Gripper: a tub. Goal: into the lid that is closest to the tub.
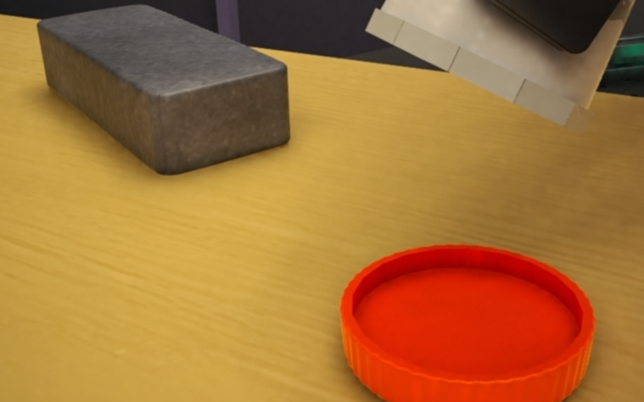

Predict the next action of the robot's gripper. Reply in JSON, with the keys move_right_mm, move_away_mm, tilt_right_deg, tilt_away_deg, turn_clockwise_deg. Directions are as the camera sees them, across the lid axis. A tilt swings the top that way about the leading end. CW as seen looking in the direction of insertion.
{"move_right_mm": 0.7, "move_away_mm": -5.7, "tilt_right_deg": -24, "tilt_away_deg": -16, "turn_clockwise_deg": 0}
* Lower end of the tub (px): (471,81)
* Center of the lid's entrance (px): (465,303)
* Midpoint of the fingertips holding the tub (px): (478,19)
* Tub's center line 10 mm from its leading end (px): (495,33)
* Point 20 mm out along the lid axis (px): (469,216)
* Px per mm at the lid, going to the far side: 2.6

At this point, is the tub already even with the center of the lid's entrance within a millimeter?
No
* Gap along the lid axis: 45.7 mm
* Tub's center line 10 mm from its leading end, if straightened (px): (473,29)
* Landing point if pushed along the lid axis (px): (462,288)
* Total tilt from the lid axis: 29 deg
